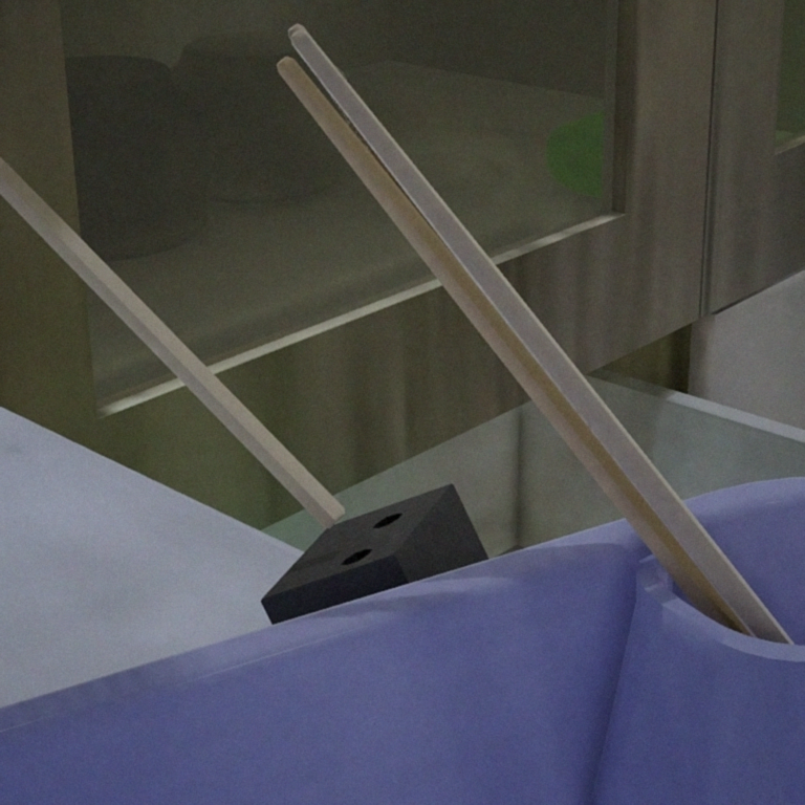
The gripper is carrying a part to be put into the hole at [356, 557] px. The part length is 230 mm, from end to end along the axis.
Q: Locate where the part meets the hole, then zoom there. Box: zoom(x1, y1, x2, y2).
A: zoom(250, 380, 440, 570)
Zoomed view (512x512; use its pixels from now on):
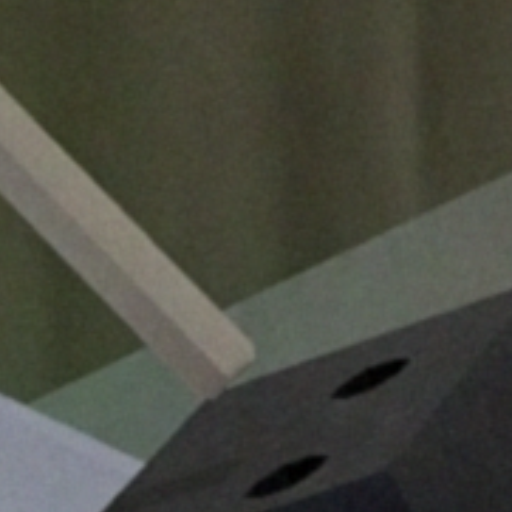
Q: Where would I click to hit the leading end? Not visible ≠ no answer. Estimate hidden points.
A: (233, 378)
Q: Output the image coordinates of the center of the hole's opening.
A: (286, 476)
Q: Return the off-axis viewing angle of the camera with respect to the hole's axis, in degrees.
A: 76°
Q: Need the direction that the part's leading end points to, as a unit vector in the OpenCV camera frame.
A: [0.70, 0.71, -0.06]
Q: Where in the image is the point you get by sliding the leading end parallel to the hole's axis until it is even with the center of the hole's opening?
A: (270, 454)
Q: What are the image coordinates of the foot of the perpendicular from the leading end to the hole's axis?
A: (248, 399)
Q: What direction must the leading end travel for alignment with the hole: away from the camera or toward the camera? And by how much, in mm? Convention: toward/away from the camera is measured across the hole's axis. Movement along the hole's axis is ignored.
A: toward, 9.5 mm
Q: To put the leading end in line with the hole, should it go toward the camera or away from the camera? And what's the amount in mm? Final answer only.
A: toward, 9.5 mm
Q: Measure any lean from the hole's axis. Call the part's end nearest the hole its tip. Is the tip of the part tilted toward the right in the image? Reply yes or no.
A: yes
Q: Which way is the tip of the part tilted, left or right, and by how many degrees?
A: Right, 18 degrees
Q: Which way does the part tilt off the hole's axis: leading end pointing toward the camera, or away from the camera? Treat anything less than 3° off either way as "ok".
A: toward
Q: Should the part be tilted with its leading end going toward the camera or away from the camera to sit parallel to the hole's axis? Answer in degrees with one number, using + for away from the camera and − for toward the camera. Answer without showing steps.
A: 15
